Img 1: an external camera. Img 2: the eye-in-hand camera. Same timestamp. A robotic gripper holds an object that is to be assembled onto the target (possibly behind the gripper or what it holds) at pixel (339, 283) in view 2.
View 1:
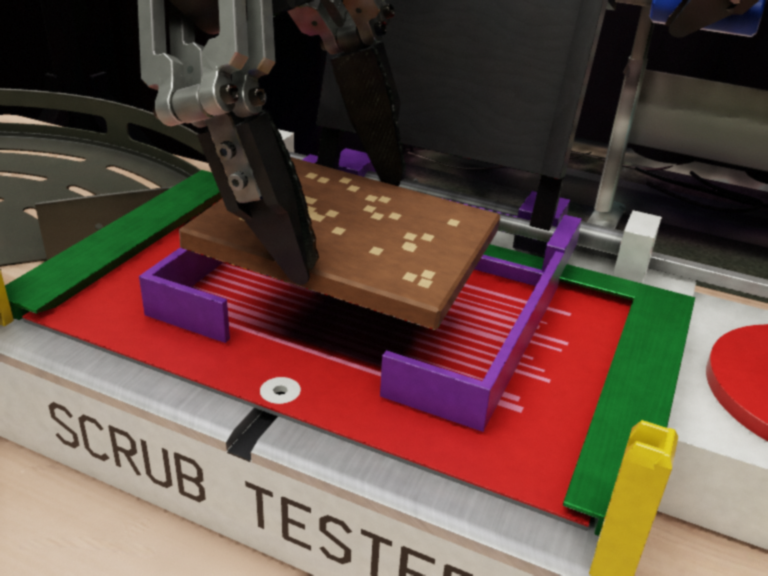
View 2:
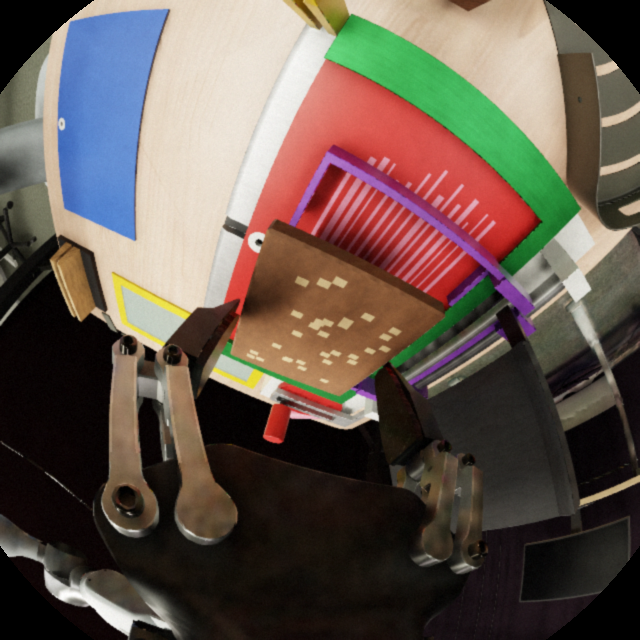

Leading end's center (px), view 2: [318, 327]
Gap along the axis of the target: 40 mm
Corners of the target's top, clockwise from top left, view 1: [36, 322], [224, 197], [632, 307], [560, 516]
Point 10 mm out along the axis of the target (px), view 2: [337, 293]
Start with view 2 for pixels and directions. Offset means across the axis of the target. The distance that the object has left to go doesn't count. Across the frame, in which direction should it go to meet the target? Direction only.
right
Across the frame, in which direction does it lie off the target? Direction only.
left
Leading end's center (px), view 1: [347, 240]
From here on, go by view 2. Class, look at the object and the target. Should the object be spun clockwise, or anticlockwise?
clockwise
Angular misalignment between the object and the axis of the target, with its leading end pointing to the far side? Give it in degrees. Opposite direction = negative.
-3
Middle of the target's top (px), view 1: [348, 314]
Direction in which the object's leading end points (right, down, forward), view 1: [-0.10, 0.83, 0.55]
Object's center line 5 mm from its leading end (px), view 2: [317, 334]
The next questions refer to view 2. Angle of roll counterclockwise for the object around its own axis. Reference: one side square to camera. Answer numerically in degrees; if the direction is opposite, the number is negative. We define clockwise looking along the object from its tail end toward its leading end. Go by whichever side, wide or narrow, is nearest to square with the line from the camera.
-14
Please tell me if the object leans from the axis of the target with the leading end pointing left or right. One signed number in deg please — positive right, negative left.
0
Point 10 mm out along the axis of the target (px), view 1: [348, 295]
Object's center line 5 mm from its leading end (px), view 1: [348, 229]
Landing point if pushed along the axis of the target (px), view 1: [345, 322]
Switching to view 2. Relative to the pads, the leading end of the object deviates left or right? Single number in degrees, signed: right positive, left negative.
0
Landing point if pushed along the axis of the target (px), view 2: [330, 280]
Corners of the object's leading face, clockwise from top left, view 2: [275, 216], [444, 302], [342, 385], [234, 343]
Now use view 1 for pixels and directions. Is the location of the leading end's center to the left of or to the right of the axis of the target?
Left
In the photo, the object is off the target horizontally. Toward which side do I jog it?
The right side
